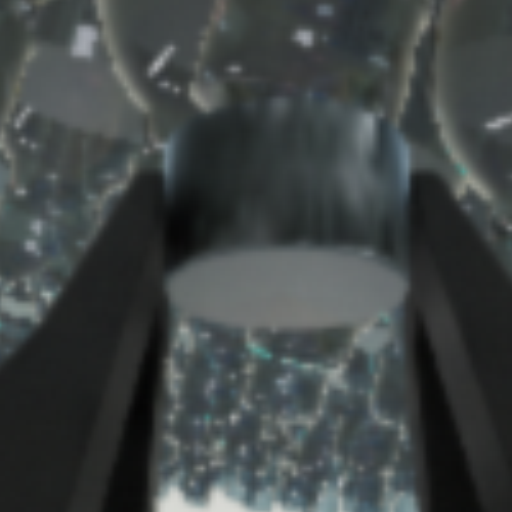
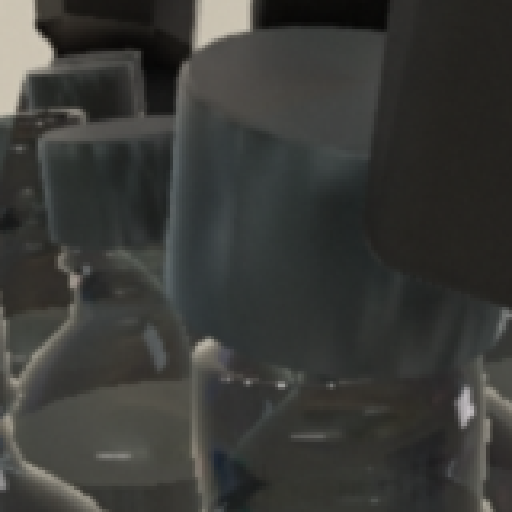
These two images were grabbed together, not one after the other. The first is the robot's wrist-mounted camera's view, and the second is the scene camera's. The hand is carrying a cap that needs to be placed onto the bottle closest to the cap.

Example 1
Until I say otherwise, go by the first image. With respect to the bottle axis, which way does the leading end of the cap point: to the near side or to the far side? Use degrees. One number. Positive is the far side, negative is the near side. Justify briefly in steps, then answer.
If it were straight, the cap would be seen about 71° from end-on
It's seen about 64° from end-on
Its back end leans 71 - 64 = 7° to the near side, so its leading end points to the far side
=> +7

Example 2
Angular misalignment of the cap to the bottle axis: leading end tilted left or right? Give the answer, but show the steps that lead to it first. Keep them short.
Leading end at (285, 154)
10 mm back along its center line: (285, 234)
If it were straight, that would be at (263, 235)
The difference has a component of 21.1 px right
At about 8.83 px/mm, that's 21.1 / 8.83 = 2.4 mm
Its back end leans asin(2.4 / 10) = 14° that way, so its leading end points left
=> left
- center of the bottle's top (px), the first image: (290, 118)
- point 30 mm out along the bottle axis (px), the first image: (224, 364)
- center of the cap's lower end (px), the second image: (334, 293)
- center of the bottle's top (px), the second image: (334, 346)
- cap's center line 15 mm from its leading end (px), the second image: (363, 109)
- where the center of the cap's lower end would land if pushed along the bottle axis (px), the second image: (336, 347)
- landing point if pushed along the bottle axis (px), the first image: (294, 119)

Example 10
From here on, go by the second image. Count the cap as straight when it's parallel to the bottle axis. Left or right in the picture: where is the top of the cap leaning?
Right

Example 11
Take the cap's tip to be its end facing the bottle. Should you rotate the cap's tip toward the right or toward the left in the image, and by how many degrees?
Toward the right, 11°
